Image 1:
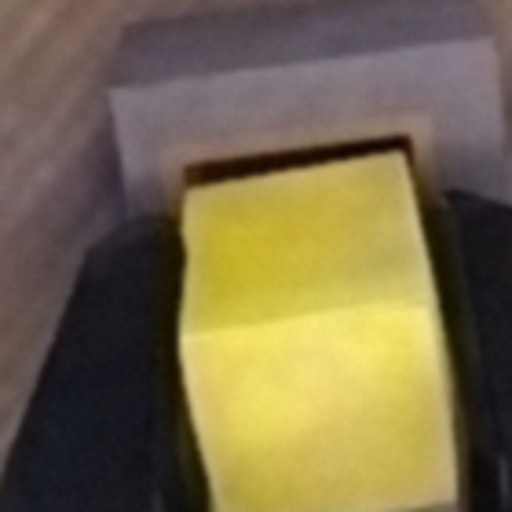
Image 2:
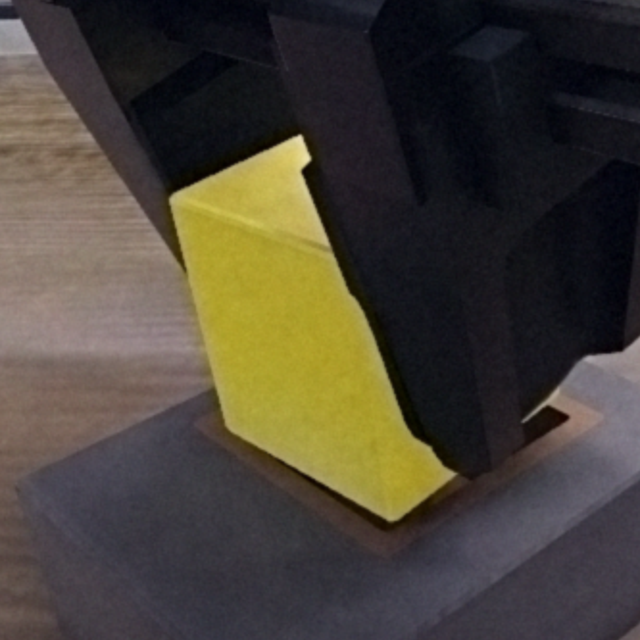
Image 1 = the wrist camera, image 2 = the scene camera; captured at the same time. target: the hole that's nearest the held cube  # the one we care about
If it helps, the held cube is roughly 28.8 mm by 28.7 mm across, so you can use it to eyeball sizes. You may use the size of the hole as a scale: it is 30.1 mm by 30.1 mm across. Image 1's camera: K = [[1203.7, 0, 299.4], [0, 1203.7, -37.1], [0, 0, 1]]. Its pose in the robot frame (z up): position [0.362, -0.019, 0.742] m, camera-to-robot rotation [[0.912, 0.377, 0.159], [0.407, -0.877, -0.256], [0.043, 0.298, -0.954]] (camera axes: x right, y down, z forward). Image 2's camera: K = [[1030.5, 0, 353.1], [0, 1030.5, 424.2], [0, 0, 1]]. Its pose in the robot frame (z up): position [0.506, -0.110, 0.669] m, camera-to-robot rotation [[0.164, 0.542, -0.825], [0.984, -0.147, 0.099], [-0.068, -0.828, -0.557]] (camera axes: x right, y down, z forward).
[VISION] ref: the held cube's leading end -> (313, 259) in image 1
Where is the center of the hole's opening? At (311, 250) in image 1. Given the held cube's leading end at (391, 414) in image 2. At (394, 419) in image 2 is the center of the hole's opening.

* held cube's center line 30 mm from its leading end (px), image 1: (326, 420)
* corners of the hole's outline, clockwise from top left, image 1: (182, 164), (410, 133), (432, 330), (216, 360)
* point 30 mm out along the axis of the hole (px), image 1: (325, 392)
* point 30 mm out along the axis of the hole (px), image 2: (381, 181)
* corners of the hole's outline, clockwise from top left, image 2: (221, 422), (400, 333), (573, 417), (386, 534)
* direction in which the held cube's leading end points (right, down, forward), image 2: [0.13, 0.80, 0.58]
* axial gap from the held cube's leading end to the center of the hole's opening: 1 mm
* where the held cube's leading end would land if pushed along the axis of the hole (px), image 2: (391, 422)
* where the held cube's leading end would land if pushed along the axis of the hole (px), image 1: (312, 254)

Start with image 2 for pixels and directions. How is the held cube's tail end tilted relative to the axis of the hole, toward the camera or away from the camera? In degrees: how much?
toward, 2 degrees

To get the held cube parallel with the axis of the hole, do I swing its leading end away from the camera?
no

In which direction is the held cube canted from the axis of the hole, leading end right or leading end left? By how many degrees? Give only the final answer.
right, 4 degrees

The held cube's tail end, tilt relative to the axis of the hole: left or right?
left

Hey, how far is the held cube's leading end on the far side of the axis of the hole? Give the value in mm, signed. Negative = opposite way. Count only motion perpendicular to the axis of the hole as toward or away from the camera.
-1

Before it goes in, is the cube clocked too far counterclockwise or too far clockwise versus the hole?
counterclockwise

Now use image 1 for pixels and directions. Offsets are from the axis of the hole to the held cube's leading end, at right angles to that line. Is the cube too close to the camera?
No.
